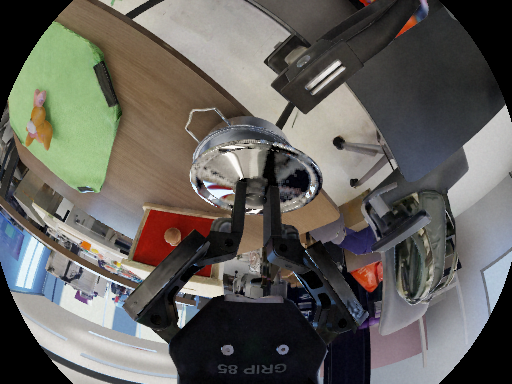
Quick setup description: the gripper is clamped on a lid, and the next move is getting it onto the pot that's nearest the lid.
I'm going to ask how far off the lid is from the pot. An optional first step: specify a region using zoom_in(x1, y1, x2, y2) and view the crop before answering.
zoom_in(130, 60, 360, 290)
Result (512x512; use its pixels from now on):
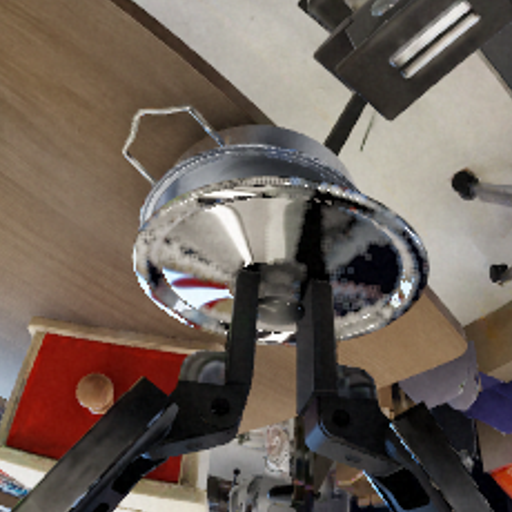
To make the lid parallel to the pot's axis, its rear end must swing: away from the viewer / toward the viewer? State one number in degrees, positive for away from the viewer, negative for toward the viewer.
-10
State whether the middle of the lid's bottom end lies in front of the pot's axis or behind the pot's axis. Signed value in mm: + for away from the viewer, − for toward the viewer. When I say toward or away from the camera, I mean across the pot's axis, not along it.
-14.4
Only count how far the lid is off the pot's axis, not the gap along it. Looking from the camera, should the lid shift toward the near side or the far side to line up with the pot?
Far side
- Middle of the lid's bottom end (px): [279, 279]
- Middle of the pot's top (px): [256, 252]
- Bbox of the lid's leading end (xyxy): [153, 189, 408, 332]
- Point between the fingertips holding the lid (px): [278, 297]
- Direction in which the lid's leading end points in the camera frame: [0.05, -0.87, 0.50]
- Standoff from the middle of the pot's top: 26.8 mm
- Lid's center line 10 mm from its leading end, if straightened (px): [278, 302]
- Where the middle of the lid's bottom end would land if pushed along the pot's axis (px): [282, 227]
